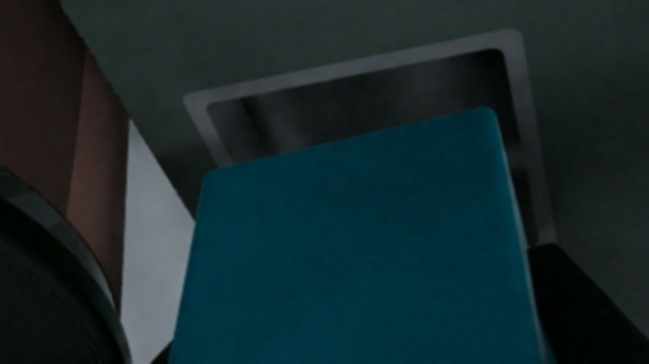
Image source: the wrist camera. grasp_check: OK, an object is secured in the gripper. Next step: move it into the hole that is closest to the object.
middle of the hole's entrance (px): (380, 178)
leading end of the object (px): (379, 240)
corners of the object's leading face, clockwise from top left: (195, 159), (493, 101), (544, 313), (293, 346)
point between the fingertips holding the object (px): (394, 287)
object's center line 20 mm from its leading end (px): (379, 358)
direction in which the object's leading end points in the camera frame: [0.08, -0.63, 0.77]
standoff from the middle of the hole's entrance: 9 mm
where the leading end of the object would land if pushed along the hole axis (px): (381, 191)
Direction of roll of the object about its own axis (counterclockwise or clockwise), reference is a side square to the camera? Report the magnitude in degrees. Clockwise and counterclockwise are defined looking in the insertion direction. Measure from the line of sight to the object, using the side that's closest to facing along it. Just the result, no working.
counterclockwise, 15°
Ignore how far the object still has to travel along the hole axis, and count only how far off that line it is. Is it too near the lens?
No
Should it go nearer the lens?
Yes
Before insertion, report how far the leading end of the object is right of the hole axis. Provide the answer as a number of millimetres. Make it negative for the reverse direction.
0
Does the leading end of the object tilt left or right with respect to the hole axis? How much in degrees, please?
left, 1°
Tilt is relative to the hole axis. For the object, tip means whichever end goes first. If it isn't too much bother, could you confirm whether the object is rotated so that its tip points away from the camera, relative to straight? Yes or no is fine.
Yes
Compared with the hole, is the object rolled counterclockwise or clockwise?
counterclockwise
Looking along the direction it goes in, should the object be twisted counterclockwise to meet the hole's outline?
No.
